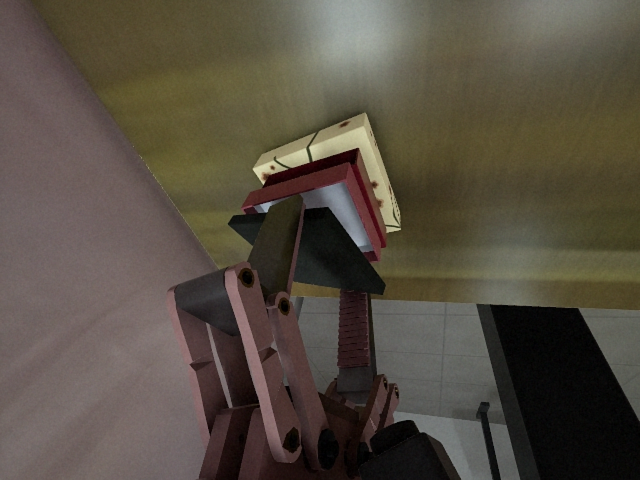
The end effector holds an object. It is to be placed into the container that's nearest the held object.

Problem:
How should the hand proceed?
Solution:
Tilt the object's tail end 9.6° to the right and 16.1° toward the viewer, pivoting on its leading end. Turn it 5.4° clockwise, as seen from its tail end. Move the object 17.3 mm away from the viewer. Then slide it straight in.
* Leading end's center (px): (309, 249)
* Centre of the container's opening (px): (312, 235)
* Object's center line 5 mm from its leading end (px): (306, 255)
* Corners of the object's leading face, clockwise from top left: (233, 214), (328, 205), (386, 284), (298, 274)
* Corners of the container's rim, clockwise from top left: (242, 209), (344, 180), (378, 260), (291, 273)
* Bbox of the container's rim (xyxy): [242, 180, 378, 273]
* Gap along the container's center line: 29.2 mm
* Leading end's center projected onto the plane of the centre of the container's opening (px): (317, 220)
